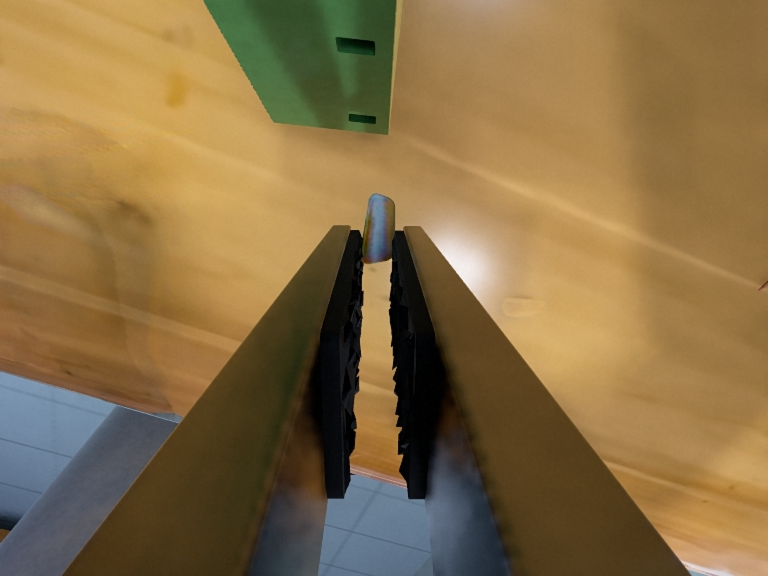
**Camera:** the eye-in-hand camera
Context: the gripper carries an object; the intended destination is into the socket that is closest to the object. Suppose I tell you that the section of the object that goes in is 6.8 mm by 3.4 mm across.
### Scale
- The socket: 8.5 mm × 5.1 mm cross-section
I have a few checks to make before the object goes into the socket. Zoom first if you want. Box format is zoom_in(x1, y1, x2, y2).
zoom_in(250, 0, 570, 320)
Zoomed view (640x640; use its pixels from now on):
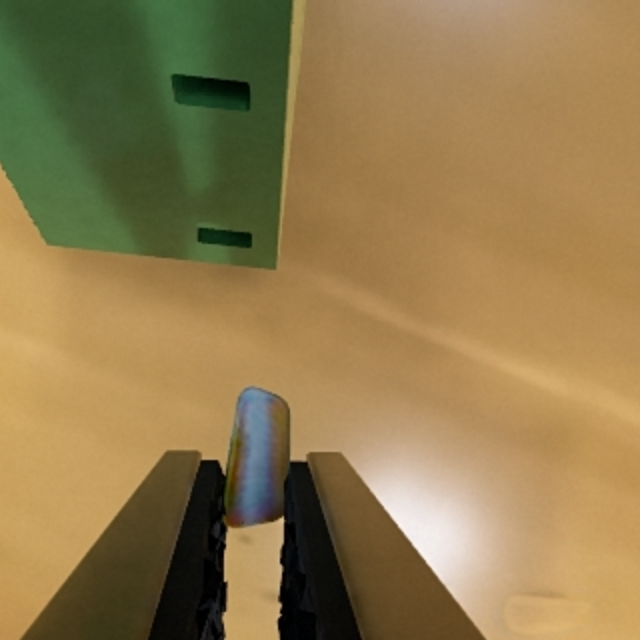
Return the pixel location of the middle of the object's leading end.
(264, 388)
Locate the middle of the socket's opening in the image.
(211, 93)
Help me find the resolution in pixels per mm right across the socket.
9.3
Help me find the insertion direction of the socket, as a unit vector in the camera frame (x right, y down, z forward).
[0.10, -0.99, 0.04]
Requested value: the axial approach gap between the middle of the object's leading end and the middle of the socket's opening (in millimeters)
31.4 mm
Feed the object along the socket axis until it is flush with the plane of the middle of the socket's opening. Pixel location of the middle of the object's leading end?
(293, 105)
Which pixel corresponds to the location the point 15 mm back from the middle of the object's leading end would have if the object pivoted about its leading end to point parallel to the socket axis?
(249, 526)
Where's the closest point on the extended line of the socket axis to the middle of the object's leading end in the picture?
(180, 378)
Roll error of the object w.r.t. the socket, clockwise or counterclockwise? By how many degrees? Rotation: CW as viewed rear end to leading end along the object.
Clockwise, 8°
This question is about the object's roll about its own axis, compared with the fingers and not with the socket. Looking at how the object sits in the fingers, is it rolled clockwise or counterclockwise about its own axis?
Clockwise
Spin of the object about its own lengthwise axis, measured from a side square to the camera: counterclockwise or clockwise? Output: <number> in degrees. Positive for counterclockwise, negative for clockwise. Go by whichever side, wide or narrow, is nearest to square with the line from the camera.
-7
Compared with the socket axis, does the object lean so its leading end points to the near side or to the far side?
Near side
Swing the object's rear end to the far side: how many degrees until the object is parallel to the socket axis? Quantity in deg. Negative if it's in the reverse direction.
-7
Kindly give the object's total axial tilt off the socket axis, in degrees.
7°
